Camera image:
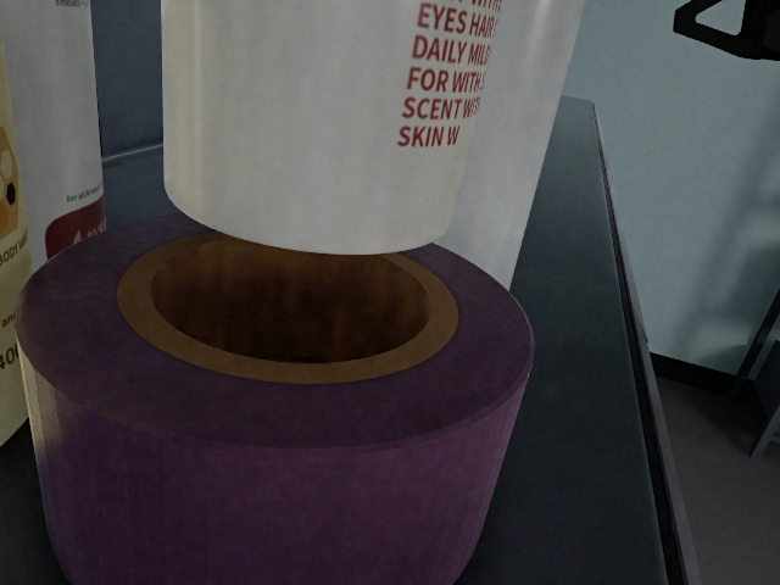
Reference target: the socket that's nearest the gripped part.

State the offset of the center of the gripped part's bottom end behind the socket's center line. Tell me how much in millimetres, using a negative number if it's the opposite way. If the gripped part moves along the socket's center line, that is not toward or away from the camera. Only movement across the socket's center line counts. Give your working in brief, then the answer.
Leading end at [314, 201], socket at [297, 286]
Gap along the axis ≈ 21.7 mm
Pushed straight in, it lands at [306, 293]
Its miss has a component of 5.8 px toward the viewer
Scale that way ≈ 1.95 px/mm
Offset = 5.8 / 1.95 = 3.0 mm
Final answer: -3.0
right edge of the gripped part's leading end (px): [449, 217]
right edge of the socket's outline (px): [429, 298]
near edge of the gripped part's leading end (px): [311, 256]
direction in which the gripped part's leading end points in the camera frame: [-0.16, 0.89, 0.43]
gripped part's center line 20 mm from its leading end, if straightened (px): [323, 103]
